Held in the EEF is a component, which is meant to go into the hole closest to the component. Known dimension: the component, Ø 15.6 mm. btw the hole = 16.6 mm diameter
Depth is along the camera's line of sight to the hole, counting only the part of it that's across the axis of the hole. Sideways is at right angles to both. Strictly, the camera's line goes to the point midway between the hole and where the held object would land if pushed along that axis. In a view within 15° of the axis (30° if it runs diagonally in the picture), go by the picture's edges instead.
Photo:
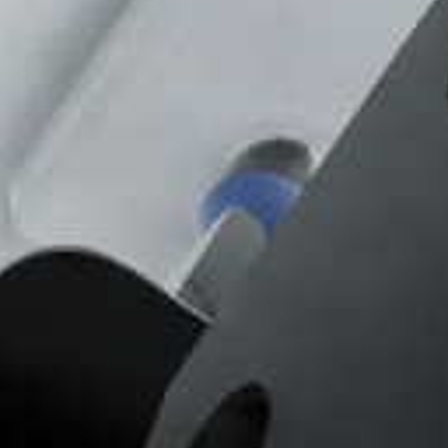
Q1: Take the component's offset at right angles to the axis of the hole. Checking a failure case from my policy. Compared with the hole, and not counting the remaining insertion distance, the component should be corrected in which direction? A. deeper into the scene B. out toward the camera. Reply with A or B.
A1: A
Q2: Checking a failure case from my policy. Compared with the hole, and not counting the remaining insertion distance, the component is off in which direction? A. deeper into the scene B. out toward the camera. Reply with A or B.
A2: B
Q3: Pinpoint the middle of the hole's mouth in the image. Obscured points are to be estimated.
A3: [277, 194]
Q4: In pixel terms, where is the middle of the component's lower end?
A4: [255, 225]
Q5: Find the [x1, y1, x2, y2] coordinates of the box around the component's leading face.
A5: [196, 168, 313, 280]
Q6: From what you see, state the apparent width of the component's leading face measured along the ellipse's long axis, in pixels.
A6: 118
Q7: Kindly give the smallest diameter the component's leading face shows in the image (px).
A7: 111
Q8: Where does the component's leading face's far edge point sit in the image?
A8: [284, 272]
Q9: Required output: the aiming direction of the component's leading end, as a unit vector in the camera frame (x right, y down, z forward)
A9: [-0.05, -0.16, 0.99]
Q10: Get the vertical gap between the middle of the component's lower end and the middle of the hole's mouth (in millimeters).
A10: 21.2
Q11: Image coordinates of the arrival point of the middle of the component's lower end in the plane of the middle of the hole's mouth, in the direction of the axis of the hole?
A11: [225, 172]
